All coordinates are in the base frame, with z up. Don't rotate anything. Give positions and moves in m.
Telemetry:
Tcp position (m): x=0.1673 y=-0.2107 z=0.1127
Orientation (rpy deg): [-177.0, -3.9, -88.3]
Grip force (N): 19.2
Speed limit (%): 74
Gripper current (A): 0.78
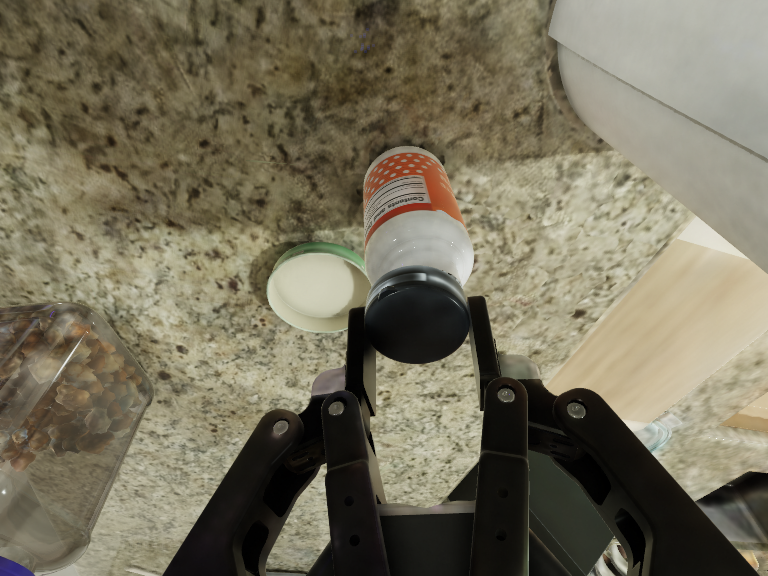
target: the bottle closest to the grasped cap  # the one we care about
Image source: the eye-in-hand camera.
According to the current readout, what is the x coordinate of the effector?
0.1673
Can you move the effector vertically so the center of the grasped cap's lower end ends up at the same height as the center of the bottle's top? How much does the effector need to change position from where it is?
x=0.0000 y=0.0000 z=-0.0058
